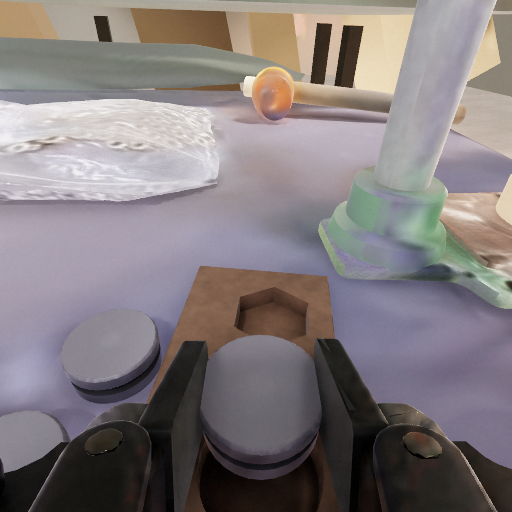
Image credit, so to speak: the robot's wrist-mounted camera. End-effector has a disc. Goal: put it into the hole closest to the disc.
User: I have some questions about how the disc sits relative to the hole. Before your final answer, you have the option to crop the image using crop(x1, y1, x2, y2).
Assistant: crop(120, 272, 360, 512)
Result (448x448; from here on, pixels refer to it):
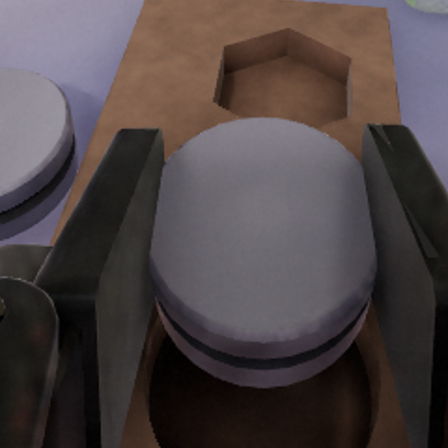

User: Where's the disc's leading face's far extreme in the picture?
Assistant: (269, 175)

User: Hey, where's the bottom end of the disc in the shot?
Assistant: (262, 267)

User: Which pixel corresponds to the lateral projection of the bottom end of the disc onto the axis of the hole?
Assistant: (264, 339)

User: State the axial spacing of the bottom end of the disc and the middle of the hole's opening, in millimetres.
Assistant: 7 mm

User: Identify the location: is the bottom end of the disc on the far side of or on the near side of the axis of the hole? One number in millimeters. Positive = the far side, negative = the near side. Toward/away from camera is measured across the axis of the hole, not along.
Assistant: 10

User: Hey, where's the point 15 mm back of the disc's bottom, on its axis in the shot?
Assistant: (262, 212)

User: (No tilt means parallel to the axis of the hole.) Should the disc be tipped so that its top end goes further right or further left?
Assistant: right

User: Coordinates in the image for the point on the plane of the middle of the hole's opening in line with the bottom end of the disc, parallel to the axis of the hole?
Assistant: (260, 290)

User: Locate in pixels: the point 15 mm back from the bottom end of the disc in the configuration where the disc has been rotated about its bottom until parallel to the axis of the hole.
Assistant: (266, 212)

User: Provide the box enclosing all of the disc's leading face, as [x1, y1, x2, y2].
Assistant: [153, 175, 370, 390]

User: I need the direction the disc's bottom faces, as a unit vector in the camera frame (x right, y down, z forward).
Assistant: [0.01, 0.81, 0.59]

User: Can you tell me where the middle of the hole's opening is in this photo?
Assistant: (262, 361)

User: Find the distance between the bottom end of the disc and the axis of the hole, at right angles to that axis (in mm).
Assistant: 10 mm
